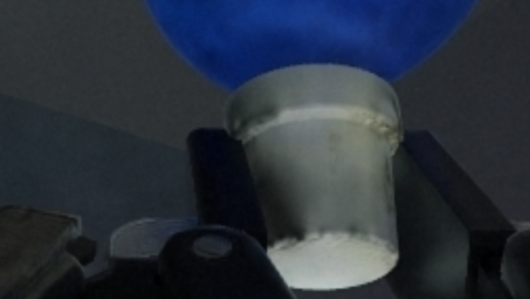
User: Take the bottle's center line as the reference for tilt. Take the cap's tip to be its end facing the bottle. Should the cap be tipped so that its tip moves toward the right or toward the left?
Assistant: Its tip should move toward the right.

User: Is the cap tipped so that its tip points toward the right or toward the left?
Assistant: Its tip points toward the left.

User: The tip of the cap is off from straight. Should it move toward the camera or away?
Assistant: toward

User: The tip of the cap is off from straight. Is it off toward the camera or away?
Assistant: away

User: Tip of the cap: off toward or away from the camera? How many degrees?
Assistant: Away, 1.7°
